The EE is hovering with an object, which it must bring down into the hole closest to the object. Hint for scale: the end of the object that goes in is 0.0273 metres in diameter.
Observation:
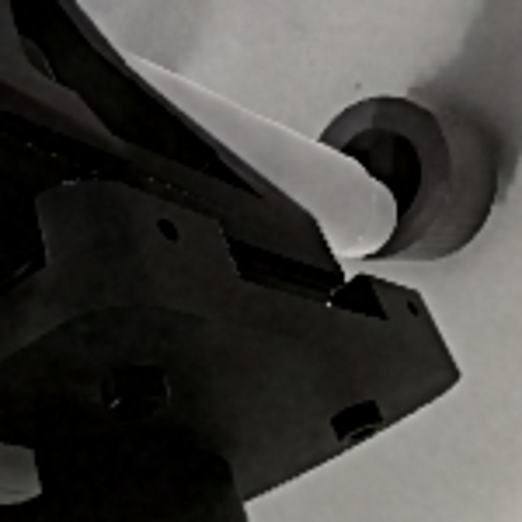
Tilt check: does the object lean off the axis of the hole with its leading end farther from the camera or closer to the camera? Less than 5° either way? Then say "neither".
neither
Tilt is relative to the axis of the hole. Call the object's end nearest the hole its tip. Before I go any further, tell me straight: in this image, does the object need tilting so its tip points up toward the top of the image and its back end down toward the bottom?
Yes
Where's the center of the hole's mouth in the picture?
[375, 177]
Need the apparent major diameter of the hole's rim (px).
102 px
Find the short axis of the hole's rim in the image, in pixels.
87 px
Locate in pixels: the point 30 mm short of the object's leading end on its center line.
[312, 201]
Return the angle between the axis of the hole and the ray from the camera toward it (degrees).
29°
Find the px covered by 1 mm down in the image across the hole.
3.2
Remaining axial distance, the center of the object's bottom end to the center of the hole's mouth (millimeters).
4.3 mm
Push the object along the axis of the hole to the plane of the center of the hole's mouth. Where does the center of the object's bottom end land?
[369, 218]
